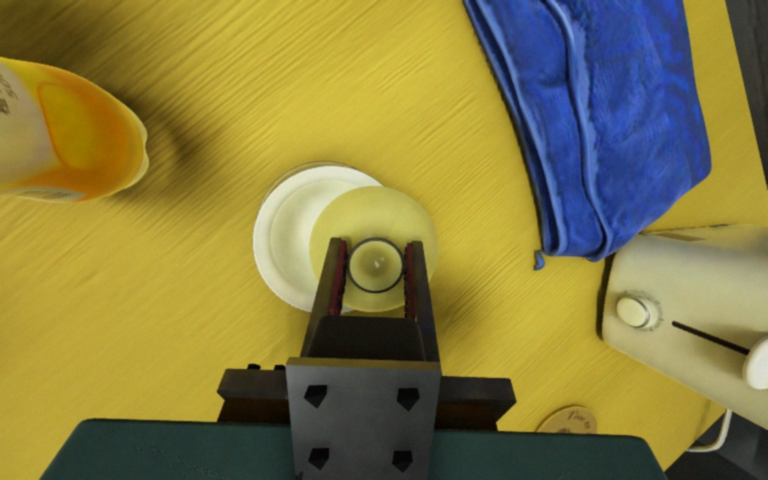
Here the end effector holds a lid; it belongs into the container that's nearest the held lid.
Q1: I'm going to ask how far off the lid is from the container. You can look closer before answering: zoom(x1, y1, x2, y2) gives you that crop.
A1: zoom(150, 50, 560, 460)
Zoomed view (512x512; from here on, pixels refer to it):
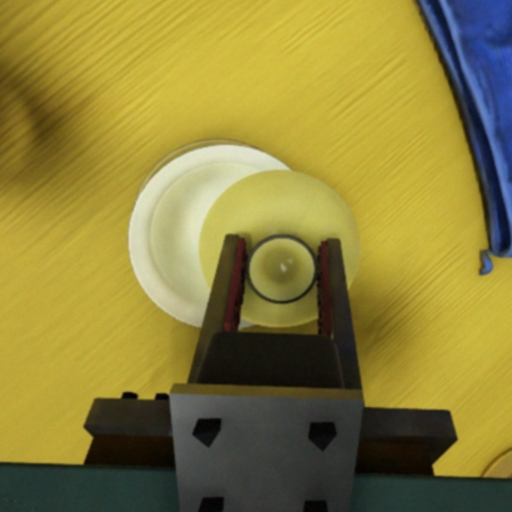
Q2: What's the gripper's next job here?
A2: Swing the lid's rear end 11.8 degrees to the right, pivoting on its leading end. Shift the lid 21.8 mm to the left and 3.6 mm toward the top of the picture. Then push it straight in.
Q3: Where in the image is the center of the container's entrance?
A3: (230, 241)
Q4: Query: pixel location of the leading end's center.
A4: (280, 251)
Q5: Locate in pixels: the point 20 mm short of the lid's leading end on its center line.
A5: (281, 262)
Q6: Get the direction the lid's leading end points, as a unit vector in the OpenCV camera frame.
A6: [-0.05, -0.20, 0.98]
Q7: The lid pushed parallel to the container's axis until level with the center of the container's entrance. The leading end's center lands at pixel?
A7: (275, 246)
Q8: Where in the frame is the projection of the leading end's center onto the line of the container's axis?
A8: (232, 246)
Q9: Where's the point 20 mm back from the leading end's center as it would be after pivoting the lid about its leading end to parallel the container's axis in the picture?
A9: (291, 263)
